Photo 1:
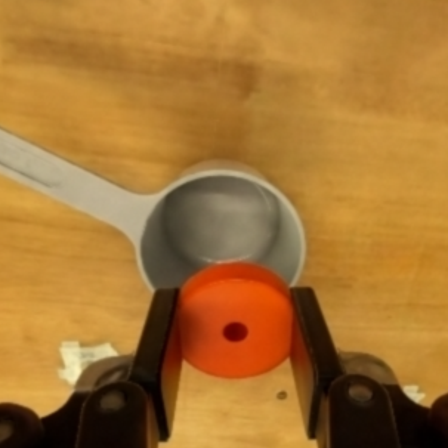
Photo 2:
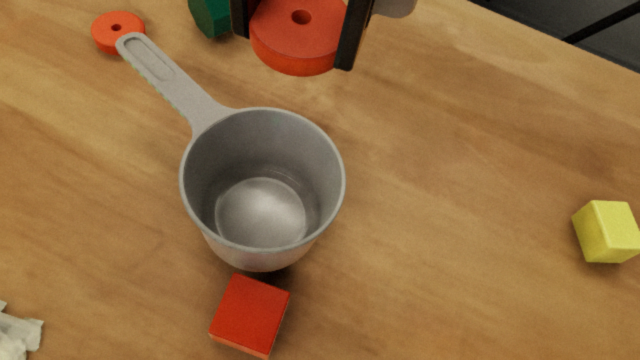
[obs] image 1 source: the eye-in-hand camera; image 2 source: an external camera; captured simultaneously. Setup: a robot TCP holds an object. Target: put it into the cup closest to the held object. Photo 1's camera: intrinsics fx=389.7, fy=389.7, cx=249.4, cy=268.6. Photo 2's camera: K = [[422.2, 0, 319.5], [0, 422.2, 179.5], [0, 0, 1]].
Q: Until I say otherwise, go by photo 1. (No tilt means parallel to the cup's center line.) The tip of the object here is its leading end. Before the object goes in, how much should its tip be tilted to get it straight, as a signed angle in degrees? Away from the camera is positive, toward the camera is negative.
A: +4°
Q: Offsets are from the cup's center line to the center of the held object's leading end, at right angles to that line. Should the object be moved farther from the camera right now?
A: Yes
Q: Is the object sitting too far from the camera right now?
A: No
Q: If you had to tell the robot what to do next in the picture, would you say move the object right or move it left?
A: I'd say move it left.
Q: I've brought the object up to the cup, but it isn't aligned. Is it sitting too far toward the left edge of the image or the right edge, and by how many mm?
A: The right edge, 4 mm
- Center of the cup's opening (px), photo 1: (222, 255)
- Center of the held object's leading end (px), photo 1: (235, 312)
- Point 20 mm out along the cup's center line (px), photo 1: (222, 273)
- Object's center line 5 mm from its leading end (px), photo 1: (236, 323)
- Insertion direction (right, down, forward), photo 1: [-0.07, -0.46, 0.89]
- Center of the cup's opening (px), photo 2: (264, 173)
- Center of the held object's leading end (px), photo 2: (299, 38)
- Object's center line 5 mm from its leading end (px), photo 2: (300, 28)
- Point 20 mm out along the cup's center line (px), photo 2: (266, 152)
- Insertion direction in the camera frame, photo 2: [-0.15, 0.47, 0.87]
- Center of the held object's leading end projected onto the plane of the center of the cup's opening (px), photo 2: (283, 150)
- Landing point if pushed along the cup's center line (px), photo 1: (229, 223)
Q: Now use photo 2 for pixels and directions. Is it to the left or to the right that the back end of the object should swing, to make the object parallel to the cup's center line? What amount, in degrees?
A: Right, 2°
